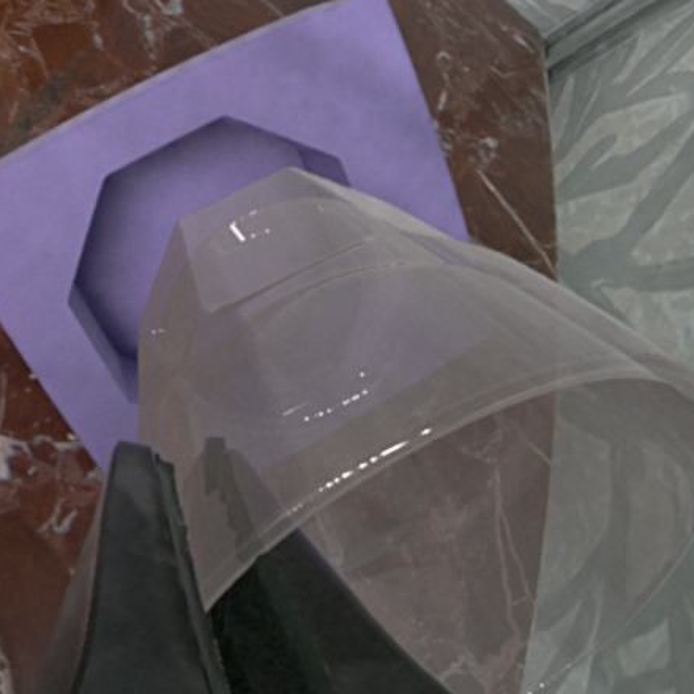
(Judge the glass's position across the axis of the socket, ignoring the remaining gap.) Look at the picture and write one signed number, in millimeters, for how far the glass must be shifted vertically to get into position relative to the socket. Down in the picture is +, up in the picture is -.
-5 mm
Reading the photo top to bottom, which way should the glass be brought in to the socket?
Toward the top
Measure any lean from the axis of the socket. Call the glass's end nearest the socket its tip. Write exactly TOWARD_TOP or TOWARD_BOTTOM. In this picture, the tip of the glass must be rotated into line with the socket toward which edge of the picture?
TOWARD_BOTTOM
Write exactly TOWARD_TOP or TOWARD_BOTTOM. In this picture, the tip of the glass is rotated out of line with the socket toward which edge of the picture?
TOWARD_TOP
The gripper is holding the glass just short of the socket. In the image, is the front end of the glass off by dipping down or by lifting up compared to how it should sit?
up
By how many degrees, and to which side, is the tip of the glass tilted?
2° to the right
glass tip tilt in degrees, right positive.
2
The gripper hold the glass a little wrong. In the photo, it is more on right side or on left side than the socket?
Right side
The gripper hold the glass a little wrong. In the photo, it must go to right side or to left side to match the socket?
Left side
